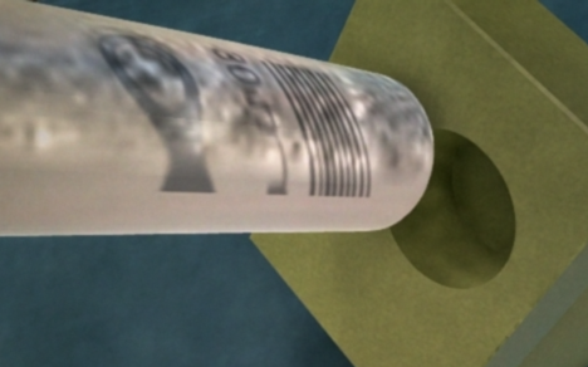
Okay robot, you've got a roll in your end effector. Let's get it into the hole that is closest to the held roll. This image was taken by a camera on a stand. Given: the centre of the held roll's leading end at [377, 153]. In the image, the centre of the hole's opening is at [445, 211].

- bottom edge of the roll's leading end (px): [388, 227]

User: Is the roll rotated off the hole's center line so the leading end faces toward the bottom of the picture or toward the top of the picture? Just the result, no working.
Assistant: down

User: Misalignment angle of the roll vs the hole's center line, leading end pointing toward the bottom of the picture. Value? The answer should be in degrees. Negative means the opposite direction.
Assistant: 13
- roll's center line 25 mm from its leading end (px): [296, 145]
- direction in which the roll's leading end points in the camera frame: [0.66, -0.02, 0.75]
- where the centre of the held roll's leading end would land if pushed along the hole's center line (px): [395, 148]

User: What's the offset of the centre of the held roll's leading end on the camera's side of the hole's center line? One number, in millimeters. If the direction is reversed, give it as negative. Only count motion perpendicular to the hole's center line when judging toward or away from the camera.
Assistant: -9.2
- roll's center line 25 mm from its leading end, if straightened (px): [296, 174]

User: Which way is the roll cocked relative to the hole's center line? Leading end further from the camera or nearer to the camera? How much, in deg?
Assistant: 5° further

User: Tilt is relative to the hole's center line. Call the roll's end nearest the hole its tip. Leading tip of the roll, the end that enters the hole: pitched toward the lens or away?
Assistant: Away
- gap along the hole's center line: 6.4 mm
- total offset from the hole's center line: 19.4 mm
